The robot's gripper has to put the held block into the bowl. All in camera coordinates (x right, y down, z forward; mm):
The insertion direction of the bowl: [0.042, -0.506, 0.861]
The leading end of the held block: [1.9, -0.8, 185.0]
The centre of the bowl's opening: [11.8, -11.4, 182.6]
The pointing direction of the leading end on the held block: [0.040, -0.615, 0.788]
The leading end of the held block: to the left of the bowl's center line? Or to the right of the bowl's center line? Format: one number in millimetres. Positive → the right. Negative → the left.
-9.8

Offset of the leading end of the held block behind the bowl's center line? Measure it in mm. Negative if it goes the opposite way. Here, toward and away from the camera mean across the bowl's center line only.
10.4

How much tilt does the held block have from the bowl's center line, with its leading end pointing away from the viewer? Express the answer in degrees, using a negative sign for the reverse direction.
-8
